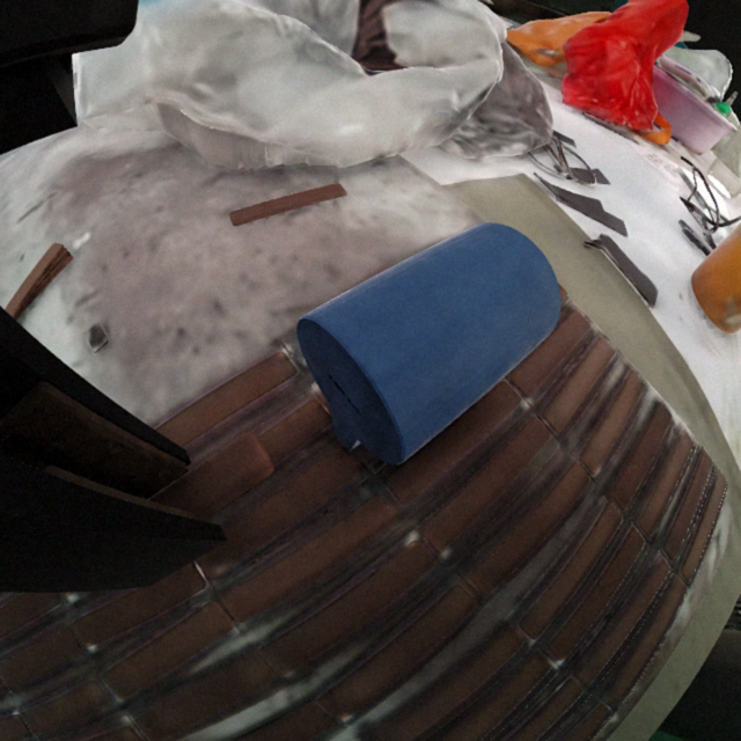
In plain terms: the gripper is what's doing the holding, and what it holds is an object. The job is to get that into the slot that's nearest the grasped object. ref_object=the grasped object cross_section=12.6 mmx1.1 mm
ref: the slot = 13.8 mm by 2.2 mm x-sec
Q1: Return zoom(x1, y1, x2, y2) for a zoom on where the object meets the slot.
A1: zoom(160, 350, 420, 610)
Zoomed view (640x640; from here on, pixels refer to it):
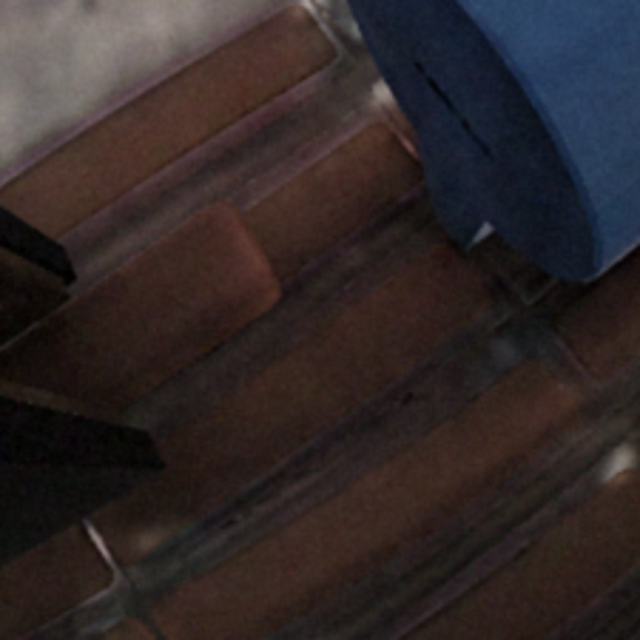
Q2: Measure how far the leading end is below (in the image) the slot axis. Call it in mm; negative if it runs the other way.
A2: 0
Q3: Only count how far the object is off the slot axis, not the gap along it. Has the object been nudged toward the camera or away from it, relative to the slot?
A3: Toward it
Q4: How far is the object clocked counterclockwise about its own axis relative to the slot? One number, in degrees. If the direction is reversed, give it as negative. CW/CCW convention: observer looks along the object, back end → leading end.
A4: 12
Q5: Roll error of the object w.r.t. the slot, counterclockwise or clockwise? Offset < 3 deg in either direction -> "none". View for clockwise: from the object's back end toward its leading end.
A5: Counterclockwise
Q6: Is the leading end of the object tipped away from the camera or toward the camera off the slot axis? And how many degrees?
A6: Toward, 9 deg
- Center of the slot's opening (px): x=454, y=110
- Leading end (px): x=255, y=241
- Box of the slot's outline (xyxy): [412, 60, 496, 166]
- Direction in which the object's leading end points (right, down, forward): [0.82, -0.55, 0.19]
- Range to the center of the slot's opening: 8.7 cm
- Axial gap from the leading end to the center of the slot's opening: 23 mm
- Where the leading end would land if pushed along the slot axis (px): x=456, y=105
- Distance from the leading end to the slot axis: 2 mm
